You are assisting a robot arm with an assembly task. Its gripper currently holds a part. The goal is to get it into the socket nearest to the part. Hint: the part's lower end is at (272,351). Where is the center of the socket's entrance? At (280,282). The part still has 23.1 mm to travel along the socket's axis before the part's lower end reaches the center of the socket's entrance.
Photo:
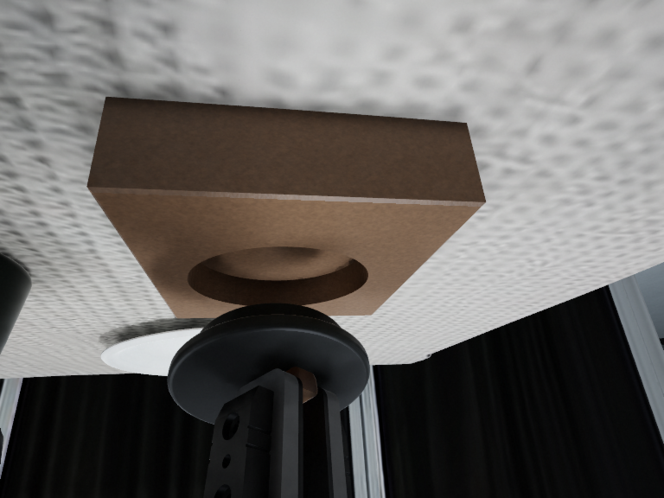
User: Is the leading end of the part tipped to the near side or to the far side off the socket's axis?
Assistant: Far side
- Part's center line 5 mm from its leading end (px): (272,364)
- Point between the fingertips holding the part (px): (285,416)
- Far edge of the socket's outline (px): (279,306)
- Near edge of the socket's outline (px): (281,246)
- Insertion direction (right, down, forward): [-0.06, -0.91, 0.40]
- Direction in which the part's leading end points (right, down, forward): [-0.11, -0.67, 0.73]
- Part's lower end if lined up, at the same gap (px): (281,350)
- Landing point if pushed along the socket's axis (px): (272,282)
